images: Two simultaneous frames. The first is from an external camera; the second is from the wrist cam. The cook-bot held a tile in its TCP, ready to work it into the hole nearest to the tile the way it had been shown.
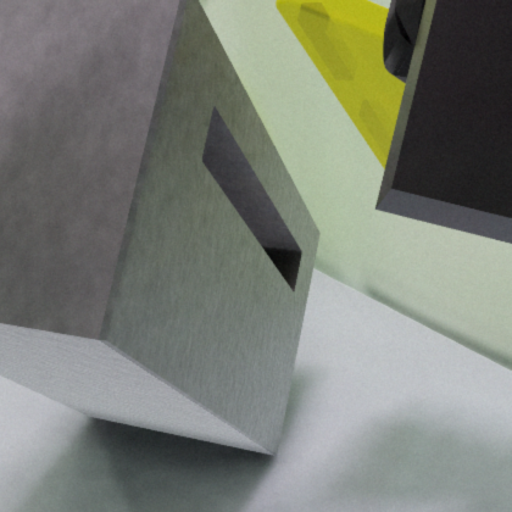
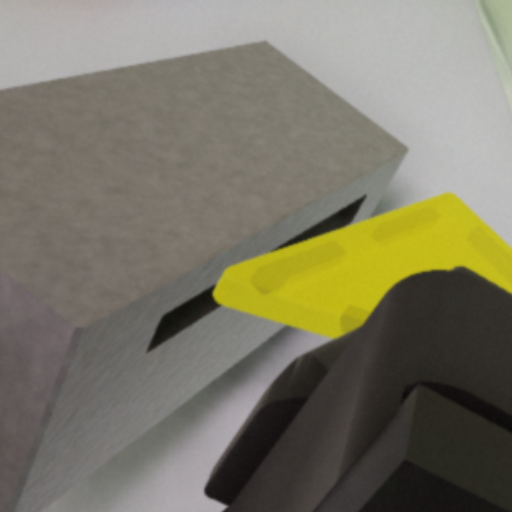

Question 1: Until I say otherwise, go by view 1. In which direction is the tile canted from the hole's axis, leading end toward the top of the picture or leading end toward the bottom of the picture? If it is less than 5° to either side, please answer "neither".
neither
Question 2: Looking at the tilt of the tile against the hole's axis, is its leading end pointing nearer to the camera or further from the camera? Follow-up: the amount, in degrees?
9.1° further
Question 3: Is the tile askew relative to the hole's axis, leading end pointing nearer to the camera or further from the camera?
Further
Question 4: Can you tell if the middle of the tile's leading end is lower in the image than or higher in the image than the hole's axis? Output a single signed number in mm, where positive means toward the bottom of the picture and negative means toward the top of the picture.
-23.2
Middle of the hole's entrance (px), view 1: (260, 214)
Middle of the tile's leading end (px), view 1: (344, 93)
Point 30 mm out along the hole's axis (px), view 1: (427, 231)
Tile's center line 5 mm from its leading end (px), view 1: (372, 94)
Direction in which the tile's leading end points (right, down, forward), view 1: [-0.80, -0.12, 0.59]
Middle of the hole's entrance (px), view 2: (276, 259)
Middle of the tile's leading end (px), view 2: (352, 231)
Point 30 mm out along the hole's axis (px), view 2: (390, 347)
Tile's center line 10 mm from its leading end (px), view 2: (390, 268)
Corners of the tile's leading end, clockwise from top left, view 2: (220, 267), (451, 189), (438, 207), (206, 293)
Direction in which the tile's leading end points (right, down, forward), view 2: [-0.71, -0.69, 0.16]
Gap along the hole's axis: 13.1 mm
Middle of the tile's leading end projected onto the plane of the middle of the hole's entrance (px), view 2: (297, 189)
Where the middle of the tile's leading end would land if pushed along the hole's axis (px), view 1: (273, 90)
